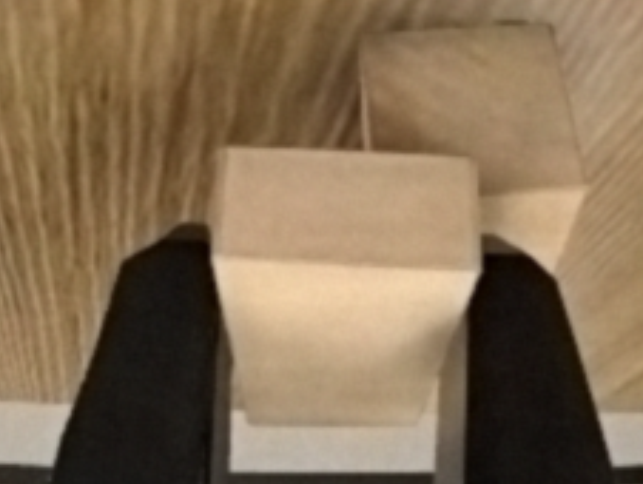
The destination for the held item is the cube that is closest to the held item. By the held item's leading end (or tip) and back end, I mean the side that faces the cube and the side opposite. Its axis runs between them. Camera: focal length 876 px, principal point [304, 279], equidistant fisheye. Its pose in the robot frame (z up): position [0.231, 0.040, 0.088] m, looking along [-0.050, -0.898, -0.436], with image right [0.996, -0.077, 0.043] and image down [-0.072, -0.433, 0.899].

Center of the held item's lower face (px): [338, 269]
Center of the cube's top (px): [474, 247]
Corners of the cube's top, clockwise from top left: [374, 200], [593, 186], [553, 284], [375, 298]
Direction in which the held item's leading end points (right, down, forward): [0.03, -0.90, 0.43]
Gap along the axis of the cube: 0.0040 m
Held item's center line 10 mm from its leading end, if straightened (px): [343, 335]
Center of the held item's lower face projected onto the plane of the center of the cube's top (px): [337, 243]

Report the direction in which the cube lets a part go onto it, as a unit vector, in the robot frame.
[0.00, 0.00, -1.00]

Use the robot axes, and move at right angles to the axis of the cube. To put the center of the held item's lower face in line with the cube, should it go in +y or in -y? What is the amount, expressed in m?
-y, 0.0042 m

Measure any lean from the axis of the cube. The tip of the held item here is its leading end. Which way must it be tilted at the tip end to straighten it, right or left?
left

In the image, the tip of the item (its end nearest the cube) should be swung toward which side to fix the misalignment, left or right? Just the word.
left

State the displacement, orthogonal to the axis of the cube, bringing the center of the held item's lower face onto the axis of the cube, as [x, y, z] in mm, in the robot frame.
[20.1, -4.2, 0.0]

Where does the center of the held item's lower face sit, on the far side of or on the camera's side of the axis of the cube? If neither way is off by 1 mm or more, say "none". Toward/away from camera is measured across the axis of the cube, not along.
Camera's side

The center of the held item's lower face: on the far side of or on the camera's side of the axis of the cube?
Camera's side
